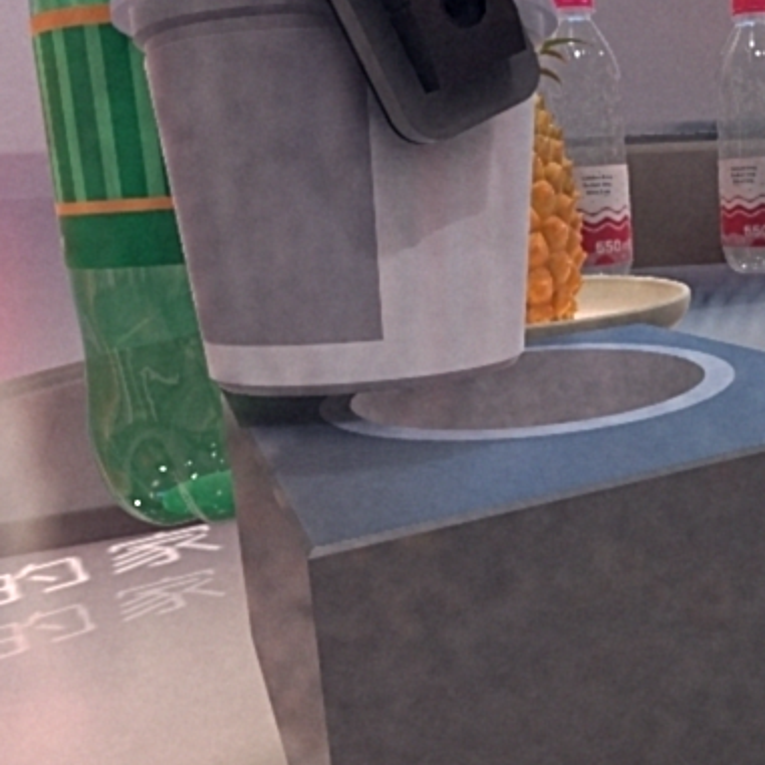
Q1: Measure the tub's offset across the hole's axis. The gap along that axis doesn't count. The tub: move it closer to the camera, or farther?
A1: Closer

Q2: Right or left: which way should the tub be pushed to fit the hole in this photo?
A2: It should be pushed to the right.

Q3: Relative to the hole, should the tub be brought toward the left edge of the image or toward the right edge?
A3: It should be brought toward the right edge.

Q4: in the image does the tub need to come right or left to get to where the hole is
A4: right

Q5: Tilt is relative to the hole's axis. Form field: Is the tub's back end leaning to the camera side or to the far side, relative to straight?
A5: The back end leans 3° to the far side.
